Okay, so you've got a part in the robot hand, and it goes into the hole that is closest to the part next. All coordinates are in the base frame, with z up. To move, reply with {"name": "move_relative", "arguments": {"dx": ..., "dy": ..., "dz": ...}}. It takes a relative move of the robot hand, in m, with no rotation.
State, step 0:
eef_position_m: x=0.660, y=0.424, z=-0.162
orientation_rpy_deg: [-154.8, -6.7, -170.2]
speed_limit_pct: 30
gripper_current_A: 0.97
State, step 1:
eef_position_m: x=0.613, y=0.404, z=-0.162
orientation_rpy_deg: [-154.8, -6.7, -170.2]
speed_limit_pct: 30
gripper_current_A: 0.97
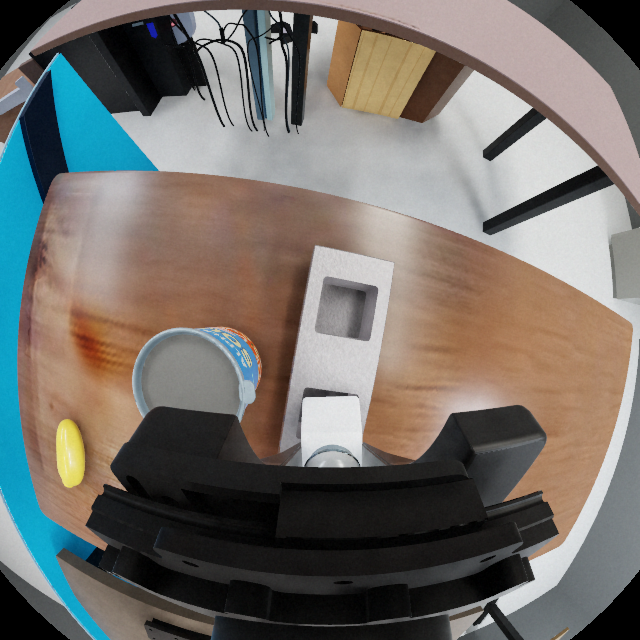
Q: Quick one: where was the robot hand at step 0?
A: x=0.660, y=0.424, z=-0.162
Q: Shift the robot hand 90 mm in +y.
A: {"name": "move_relative", "arguments": {"dx": 0.000, "dy": 0.090, "dz": 0.000}}
